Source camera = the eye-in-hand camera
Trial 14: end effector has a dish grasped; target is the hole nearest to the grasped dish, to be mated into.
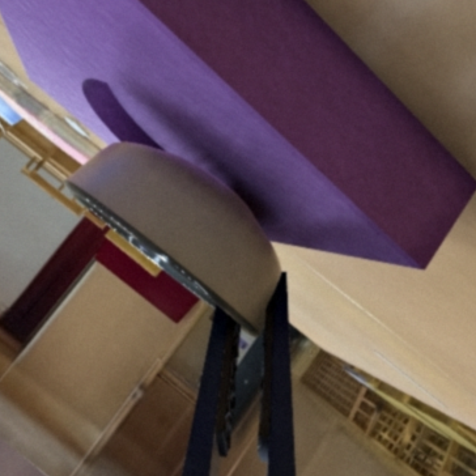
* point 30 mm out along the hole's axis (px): (115, 210)
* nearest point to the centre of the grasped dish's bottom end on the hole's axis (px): (159, 157)

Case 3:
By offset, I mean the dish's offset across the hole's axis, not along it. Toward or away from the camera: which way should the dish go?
Away from the camera

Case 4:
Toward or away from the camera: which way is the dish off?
Toward the camera
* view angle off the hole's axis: 77.5 deg
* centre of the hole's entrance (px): (161, 154)
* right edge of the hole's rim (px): (241, 219)

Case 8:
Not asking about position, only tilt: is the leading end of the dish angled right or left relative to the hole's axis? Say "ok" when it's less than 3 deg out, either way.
ok

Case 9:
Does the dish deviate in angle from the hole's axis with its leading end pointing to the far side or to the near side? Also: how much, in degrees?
far side, 1.4 deg
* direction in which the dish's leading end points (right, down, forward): [0.61, -0.77, 0.19]
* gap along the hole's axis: 2 mm
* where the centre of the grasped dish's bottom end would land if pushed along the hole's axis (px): (211, 188)
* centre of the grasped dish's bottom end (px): (209, 191)
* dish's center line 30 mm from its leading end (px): (162, 251)
